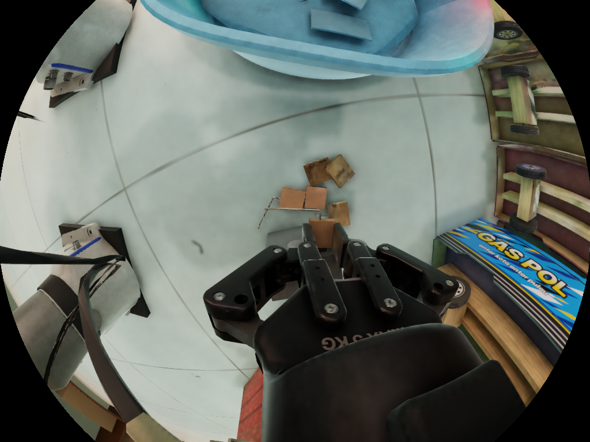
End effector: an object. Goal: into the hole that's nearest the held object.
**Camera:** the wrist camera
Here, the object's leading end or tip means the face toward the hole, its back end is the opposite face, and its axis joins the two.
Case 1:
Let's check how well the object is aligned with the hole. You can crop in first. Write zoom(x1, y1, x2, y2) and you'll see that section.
zoom(270, 180, 370, 280)
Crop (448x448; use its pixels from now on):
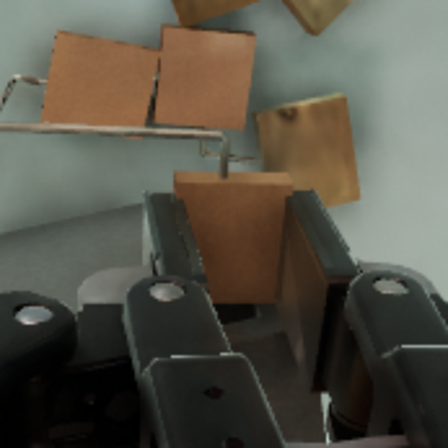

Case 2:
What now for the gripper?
Swing the object's back end 13.9° to the left and 2.6° further from the camera, pivoting on its leading end. Move the object 6.0 mm to the left and 1.6 mm further from the camera. Then guide it straight in.

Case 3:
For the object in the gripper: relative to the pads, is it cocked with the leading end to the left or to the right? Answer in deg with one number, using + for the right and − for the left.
0.2

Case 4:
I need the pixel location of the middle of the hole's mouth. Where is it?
(195, 319)

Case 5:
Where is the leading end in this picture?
(222, 296)

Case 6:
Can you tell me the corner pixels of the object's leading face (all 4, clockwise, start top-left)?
(166, 289), (273, 288), (279, 302), (169, 303)

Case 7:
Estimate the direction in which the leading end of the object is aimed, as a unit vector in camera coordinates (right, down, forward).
[-0.03, 0.92, 0.39]

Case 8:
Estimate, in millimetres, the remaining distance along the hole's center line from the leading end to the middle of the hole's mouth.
4.8 mm

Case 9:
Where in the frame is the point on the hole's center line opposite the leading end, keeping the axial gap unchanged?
(191, 298)

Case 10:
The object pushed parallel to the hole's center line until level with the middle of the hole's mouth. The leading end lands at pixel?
(226, 317)
